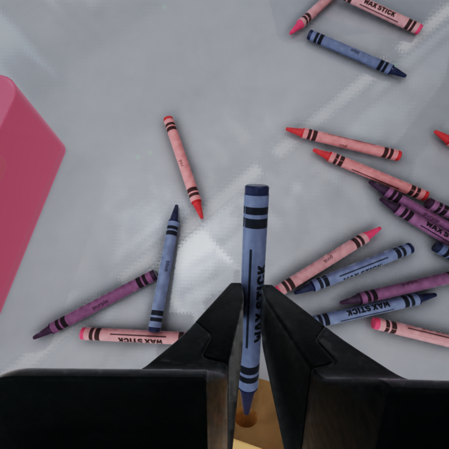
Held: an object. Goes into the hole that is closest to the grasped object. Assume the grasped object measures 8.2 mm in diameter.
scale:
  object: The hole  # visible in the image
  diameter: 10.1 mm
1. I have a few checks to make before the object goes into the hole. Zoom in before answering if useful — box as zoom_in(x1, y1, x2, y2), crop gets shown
zoom_in(200, 339, 310, 449)
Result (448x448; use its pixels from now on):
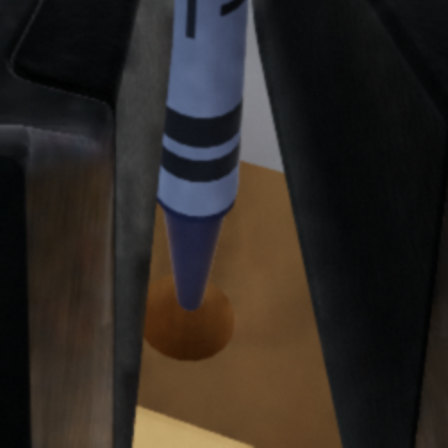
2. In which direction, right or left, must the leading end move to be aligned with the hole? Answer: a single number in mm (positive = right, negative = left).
0
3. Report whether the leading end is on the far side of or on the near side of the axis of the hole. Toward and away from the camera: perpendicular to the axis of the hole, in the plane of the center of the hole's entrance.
Near side
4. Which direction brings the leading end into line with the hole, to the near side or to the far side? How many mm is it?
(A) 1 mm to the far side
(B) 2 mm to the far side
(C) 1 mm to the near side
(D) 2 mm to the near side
B
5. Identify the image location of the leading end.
(189, 303)
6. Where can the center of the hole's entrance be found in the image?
(185, 316)
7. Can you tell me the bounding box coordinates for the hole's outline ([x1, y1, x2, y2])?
[136, 274, 234, 361]
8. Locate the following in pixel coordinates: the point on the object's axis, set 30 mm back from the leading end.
(201, 45)
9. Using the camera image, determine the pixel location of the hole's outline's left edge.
(135, 310)
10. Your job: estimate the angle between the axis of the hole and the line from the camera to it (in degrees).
42.7°
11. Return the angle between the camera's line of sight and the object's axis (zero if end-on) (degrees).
43.3°
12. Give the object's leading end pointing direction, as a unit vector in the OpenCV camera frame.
[-0.02, 0.97, 0.25]
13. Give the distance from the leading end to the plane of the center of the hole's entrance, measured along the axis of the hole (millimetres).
4 mm
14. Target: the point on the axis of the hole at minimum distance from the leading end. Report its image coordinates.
(187, 282)
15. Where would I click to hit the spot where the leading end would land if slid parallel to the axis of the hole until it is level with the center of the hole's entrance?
(188, 337)
